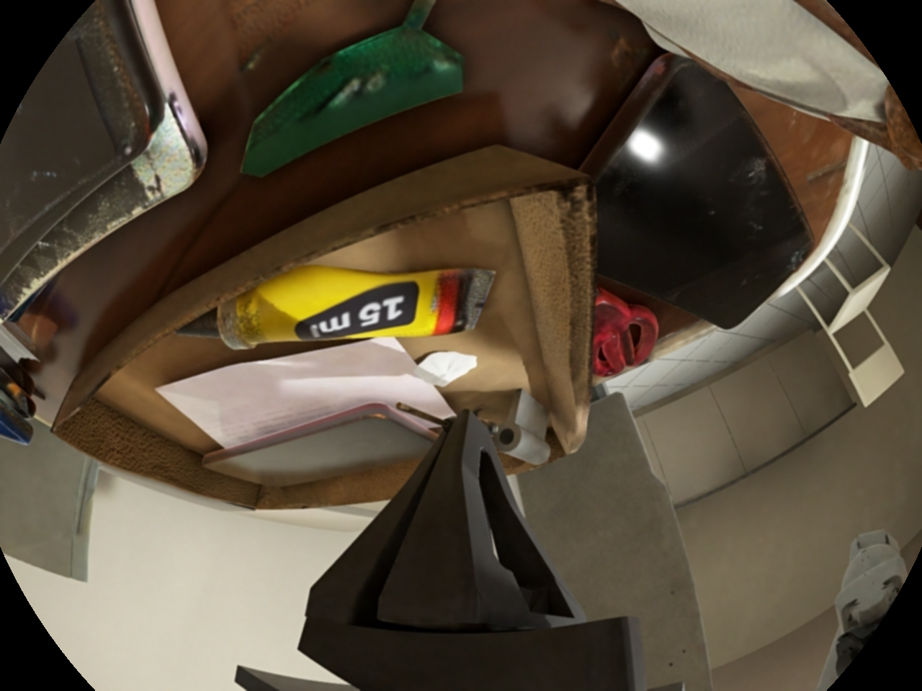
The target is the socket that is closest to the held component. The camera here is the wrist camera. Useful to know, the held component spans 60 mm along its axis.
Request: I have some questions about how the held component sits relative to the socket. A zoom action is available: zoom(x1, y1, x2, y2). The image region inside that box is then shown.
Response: zoom(460, 400, 560, 500)
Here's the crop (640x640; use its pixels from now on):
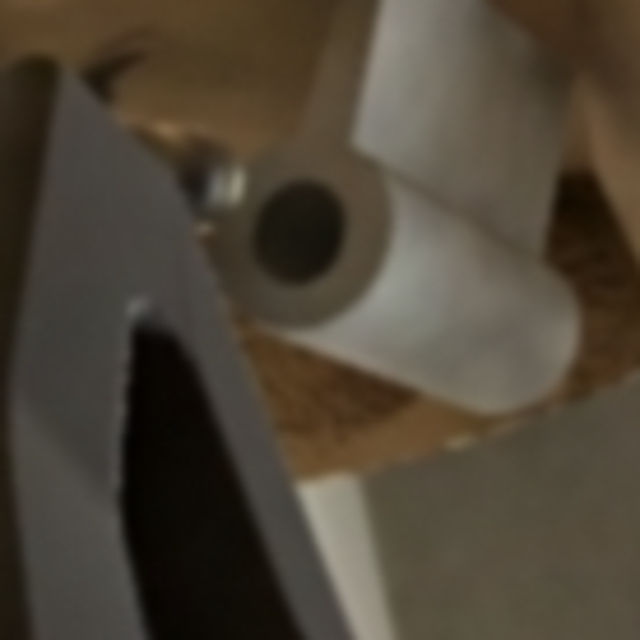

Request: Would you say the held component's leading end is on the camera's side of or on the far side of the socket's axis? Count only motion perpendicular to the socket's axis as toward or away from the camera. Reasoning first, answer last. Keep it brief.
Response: Leading end at [199, 179], socket at [298, 232]
Gap along the axis ≈ 19.2 mm
Pushed straight in, it lands at [323, 242]
Its miss has a component of 26.5 px towards the camera
Scale that way ≈ 12.28 px/mm
Offset = 26.5 / 12.28 = 2.2 mm
Answer: Camera's side

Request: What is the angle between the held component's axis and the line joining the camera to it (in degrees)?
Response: 25°

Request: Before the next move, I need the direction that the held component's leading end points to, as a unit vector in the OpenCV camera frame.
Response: [0.49, 0.27, 0.83]

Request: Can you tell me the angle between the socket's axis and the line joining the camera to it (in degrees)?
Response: 28°
